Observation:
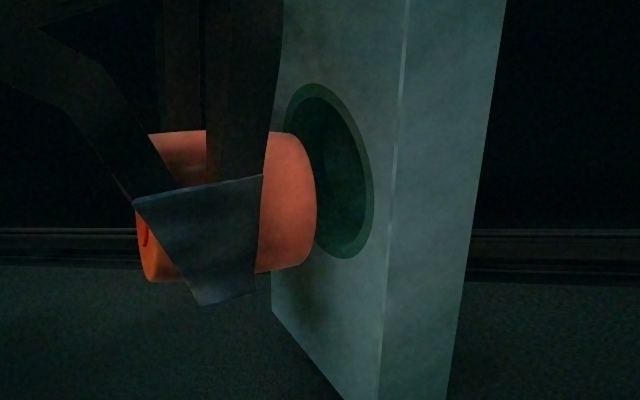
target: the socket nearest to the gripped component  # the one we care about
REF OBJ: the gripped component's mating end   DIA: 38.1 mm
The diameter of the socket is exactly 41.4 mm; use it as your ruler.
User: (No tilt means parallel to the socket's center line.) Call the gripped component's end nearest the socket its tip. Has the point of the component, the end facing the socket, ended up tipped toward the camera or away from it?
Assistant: Toward the camera
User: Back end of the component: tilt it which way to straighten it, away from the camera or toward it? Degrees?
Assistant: Toward the camera, 4°
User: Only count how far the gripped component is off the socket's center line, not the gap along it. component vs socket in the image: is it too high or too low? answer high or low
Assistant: low
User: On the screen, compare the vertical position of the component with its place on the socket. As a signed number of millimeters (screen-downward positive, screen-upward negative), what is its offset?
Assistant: +5.0 mm
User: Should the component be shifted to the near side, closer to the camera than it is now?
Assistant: Yes
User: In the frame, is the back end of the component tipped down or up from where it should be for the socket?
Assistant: up
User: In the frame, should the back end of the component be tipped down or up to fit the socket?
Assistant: down
